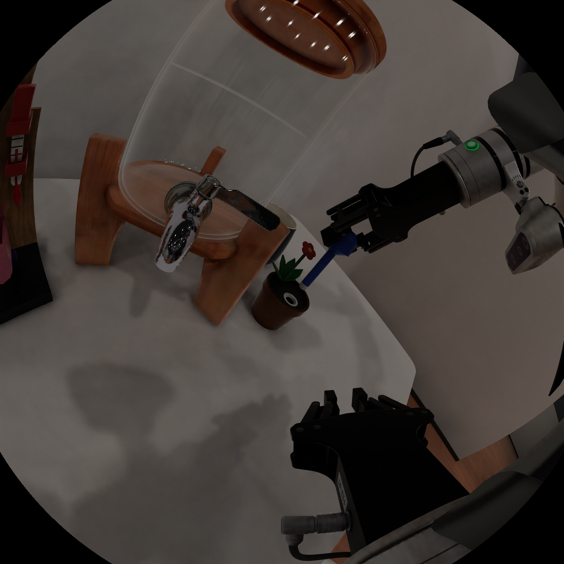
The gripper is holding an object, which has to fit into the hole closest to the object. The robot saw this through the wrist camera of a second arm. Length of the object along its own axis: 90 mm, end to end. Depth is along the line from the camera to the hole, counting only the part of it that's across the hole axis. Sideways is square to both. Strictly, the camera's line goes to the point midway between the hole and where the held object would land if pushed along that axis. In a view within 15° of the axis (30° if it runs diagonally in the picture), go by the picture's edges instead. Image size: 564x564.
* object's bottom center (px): (301, 287)
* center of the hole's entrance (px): (290, 299)
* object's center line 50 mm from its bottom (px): (328, 256)
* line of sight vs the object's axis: 67.9 degrees
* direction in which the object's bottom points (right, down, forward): [-0.57, 0.71, 0.41]
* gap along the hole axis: 23.0 mm
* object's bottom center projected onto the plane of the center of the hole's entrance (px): (290, 299)

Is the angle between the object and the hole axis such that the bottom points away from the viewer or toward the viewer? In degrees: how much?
toward, 6.1 degrees
